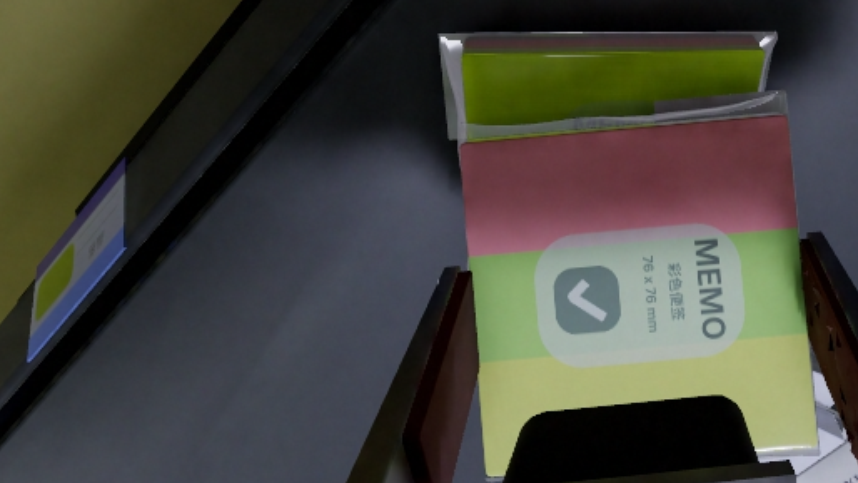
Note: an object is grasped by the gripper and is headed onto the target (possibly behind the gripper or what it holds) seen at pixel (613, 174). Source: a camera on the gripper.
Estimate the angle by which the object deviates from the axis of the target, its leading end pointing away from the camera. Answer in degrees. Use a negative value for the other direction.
32
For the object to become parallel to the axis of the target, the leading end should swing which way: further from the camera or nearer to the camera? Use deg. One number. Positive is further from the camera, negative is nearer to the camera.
-32
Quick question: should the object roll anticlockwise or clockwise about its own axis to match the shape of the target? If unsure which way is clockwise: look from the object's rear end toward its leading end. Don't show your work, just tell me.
Clockwise
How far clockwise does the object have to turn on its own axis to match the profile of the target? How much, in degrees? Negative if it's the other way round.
7
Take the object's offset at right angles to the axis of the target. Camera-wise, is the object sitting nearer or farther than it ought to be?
farther
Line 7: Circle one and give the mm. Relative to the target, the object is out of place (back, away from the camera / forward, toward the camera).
Back, away from the camera, 11.0 mm
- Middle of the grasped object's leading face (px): (641,283)
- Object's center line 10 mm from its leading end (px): (640,297)
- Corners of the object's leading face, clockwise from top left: (467,117), (783,89), (817,451), (497,480)
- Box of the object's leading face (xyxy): [467, 89, 817, 480]
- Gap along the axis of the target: 30.0 mm
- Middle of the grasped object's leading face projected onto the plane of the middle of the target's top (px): (625,202)
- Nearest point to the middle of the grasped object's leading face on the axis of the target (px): (628,254)
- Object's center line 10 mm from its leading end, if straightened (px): (648,317)
